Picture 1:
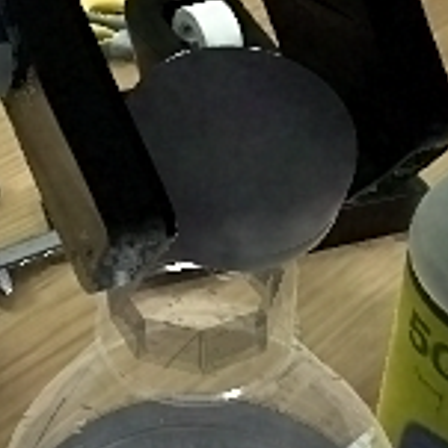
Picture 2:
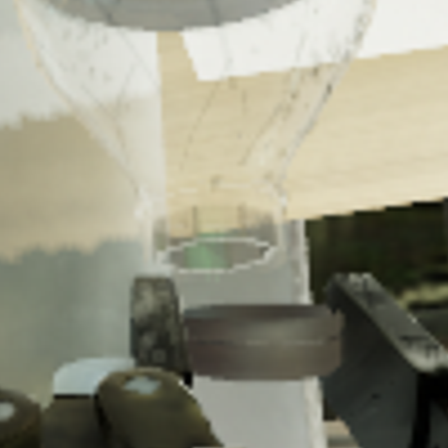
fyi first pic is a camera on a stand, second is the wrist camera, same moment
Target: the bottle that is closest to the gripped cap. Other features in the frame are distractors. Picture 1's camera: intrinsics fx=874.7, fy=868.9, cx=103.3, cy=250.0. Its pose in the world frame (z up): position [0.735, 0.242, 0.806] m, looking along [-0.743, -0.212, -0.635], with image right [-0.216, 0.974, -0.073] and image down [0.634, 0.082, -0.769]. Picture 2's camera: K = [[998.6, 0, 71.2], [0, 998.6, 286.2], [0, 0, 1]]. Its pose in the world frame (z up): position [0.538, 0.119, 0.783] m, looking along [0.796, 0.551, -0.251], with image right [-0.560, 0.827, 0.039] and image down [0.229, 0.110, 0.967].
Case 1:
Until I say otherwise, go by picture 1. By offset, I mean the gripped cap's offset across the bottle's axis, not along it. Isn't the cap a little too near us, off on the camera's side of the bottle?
No
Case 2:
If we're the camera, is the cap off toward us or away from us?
away from us
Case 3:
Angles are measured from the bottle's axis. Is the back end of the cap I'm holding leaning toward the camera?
Yes.
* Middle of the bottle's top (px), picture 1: (195, 276)
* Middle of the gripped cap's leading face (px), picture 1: (226, 177)
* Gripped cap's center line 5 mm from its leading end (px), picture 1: (234, 150)
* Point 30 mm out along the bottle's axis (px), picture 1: (192, 47)
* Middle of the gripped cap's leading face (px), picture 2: (257, 311)
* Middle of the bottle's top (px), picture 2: (214, 256)
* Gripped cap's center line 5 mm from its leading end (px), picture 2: (258, 341)
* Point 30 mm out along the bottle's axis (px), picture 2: (228, 435)
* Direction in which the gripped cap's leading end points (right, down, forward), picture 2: [-0.03, -1.00, -0.08]
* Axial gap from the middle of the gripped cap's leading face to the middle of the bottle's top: 10.5 mm
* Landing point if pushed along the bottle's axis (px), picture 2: (252, 249)
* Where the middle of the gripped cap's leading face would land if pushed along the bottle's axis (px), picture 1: (225, 246)
